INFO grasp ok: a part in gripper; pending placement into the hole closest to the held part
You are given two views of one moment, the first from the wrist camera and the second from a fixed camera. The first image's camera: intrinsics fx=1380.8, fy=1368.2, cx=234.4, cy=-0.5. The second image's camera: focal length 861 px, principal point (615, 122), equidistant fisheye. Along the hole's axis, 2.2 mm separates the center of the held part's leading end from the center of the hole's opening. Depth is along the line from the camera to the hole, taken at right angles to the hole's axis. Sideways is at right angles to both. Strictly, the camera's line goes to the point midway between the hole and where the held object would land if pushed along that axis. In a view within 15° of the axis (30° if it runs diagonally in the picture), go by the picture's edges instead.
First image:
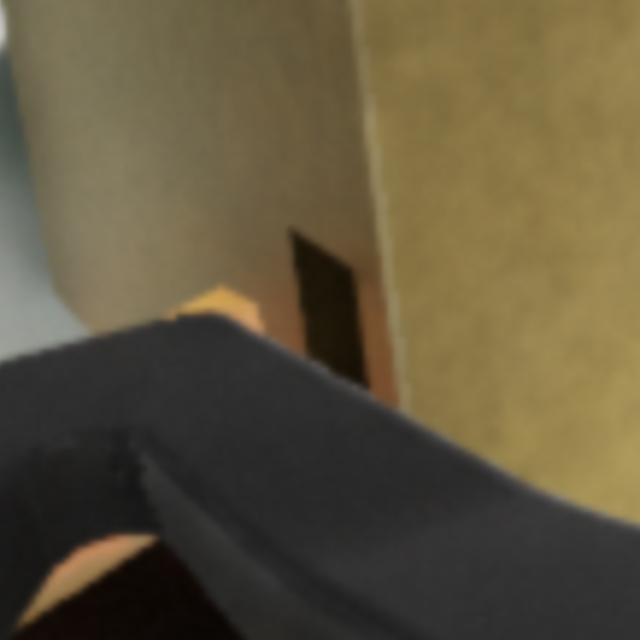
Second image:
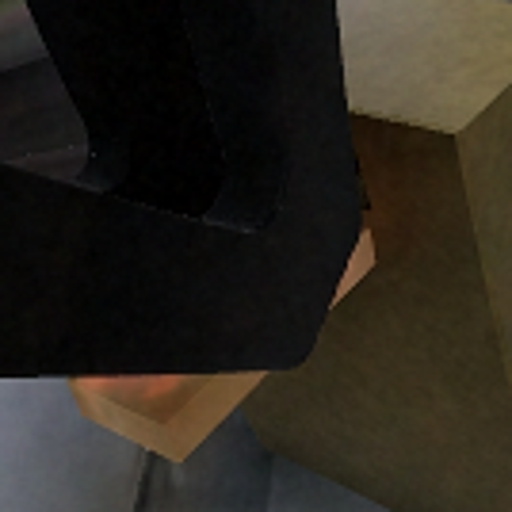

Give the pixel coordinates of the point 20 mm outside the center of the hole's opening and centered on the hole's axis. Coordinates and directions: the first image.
(5, 488)
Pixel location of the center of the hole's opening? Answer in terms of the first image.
(336, 367)
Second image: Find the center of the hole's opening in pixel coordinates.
(302, 162)
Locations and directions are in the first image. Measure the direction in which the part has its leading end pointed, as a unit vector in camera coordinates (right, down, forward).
[0.80, -0.35, 0.49]
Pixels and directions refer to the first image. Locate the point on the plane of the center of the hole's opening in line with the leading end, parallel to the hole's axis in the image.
(290, 362)
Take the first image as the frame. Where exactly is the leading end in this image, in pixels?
(259, 373)
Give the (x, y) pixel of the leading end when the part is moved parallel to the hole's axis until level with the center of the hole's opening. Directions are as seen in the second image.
(337, 221)
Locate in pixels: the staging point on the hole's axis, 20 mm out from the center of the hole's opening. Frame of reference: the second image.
(152, 294)
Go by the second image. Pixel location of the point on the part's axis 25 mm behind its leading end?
(147, 394)
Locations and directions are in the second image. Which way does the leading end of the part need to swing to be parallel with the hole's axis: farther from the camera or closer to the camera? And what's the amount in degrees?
closer, 10.6 degrees
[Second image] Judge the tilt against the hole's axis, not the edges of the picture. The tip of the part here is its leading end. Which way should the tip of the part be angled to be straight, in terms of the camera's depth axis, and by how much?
Toward the camera, 10.6°
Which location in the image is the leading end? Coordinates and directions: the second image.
(323, 235)
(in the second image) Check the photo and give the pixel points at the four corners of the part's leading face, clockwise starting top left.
(274, 208), (369, 228), (375, 263), (281, 241)
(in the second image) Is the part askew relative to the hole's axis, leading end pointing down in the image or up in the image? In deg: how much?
down, 2.2 degrees
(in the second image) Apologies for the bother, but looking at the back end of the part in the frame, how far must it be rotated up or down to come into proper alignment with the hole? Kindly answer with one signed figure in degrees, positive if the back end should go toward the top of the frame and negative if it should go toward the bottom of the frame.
-2.2°
